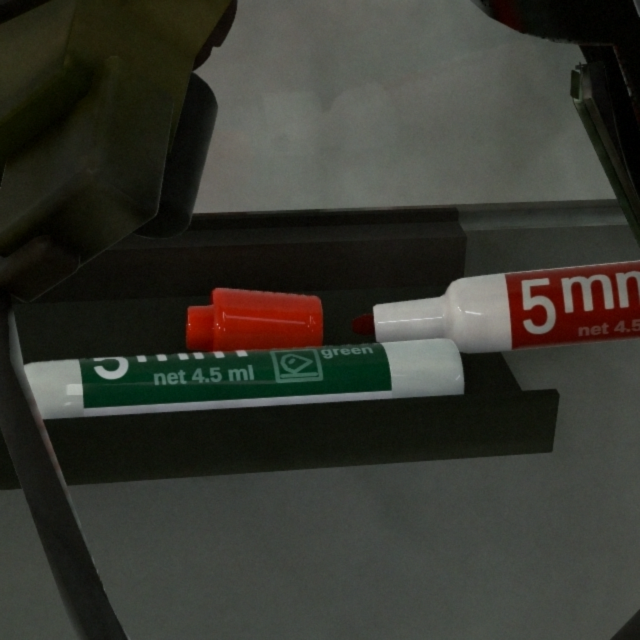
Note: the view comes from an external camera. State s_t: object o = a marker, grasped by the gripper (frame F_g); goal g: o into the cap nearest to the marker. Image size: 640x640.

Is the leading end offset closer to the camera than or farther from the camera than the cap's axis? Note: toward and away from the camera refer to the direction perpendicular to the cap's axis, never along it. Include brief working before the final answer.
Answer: Leading end at [352, 326], cap at [318, 330]
Gap along the axis ≈ 7.4 mm
Pushed straight in, it lands at [320, 325]
Its miss has a component of 1.6 px closer to the camera
Scale that way ≈ 0.6 px/mm
Offset = 1.6 / 0.6 = 2.7 mm
So: closer
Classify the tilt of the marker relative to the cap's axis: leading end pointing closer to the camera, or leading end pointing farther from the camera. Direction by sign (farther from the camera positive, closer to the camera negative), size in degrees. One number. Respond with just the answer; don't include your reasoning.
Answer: +11
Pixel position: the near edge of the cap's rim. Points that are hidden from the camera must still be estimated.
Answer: [322, 330]
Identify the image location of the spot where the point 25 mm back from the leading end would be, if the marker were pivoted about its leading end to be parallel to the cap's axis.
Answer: [460, 328]
